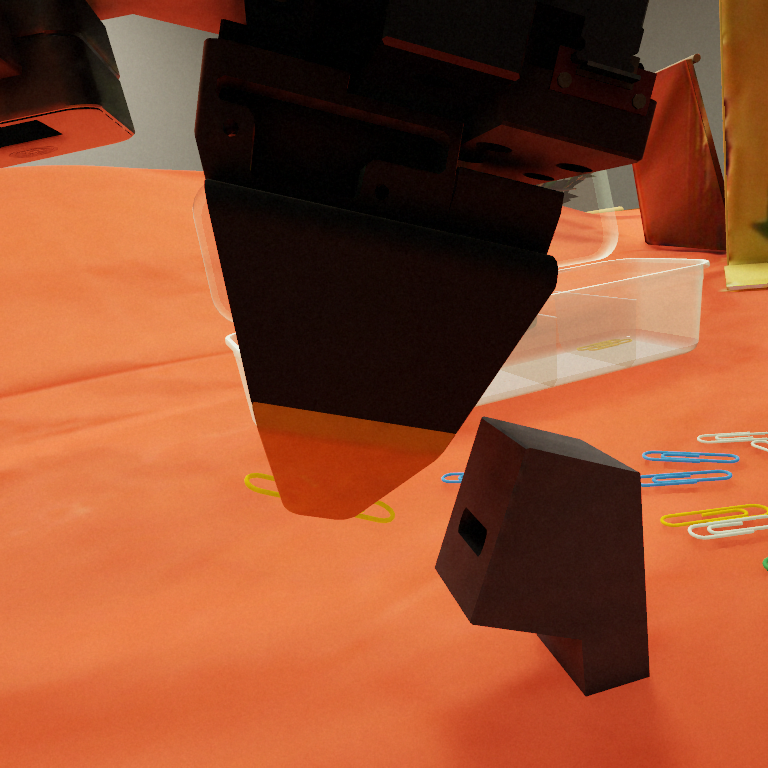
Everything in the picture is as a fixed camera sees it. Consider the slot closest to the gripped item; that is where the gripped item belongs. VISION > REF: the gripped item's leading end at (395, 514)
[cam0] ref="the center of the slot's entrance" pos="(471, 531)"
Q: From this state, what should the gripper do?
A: Swing the gripped item's rear end 2.9° nearer to the camera, pivoting on its leading end. Twist it 10.3° anticlockwise, as seen from its rear end. Shift the gripped item 8.1 mm nearer to the camera. Then guide it straight in.
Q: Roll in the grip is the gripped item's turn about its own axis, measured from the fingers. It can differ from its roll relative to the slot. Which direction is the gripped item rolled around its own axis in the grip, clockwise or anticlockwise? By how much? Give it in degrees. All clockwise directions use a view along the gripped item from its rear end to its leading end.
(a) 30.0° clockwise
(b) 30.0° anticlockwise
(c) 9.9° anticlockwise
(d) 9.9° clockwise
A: d
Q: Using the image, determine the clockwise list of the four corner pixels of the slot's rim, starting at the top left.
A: (464, 505), (488, 531), (479, 558), (456, 530)
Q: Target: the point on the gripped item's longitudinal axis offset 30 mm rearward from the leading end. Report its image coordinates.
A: (266, 486)
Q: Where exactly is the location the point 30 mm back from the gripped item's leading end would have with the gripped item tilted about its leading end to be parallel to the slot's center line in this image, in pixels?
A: (265, 491)
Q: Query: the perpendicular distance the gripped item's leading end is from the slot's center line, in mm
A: 8.2 mm
